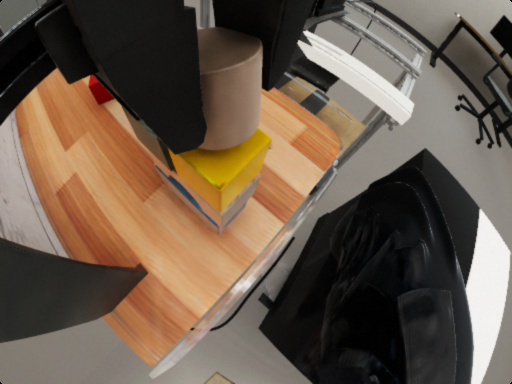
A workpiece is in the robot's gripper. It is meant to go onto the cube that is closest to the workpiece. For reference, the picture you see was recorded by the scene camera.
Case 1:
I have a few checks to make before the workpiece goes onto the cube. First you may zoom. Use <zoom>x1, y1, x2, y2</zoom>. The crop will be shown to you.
<zoom>100, 20, 340, 260</zoom>
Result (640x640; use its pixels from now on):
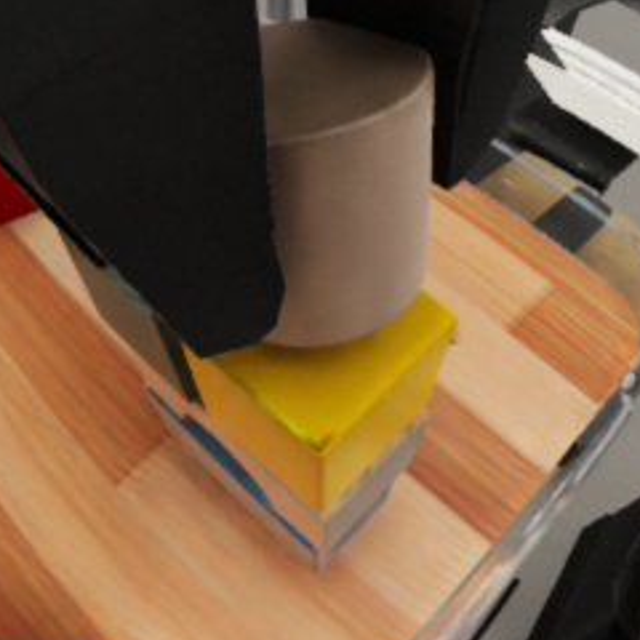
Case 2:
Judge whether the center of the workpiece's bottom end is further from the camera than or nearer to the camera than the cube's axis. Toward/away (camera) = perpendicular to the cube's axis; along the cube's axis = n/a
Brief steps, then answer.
Bottom at [320, 264], cube at [318, 317]
Gap along the axis ≈ 4.9 mm
Pushed straight on, it lands at [319, 286]
Its miss has a component of 31.4 px further from the camera
Scale that way ≈ 5.71 px/mm
Offset = 31.4 / 5.71 = 5.5 mm
Answer: further
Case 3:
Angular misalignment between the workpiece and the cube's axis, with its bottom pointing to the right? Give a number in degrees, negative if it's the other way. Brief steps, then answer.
Bottom at [320, 264]
30 mm back along its center line: [287, 67]
If it were straight, that would be at [326, 77]
The difference has a component of 40.4 px to the left
At about 10.11 px/mm, that's 40.4 / 10.11 = 4.0 mm
Its top leans asin(4.0 / 30) = 8° that way, so its bottom points to the right
Answer: 8
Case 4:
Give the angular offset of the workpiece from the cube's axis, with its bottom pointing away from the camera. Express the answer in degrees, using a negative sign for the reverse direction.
-5
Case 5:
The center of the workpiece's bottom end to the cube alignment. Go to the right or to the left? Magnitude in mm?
0.2 mm left
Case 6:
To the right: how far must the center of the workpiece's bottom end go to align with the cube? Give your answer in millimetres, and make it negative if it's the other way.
-0.2
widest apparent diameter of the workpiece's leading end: 214 px
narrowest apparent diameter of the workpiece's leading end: 150 px
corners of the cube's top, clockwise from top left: [171, 327], [319, 211], [463, 313], [319, 457]
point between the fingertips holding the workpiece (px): [305, 204]
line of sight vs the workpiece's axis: 45°
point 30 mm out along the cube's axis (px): [321, 147]
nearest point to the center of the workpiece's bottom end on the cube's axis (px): [318, 296]
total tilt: 9°
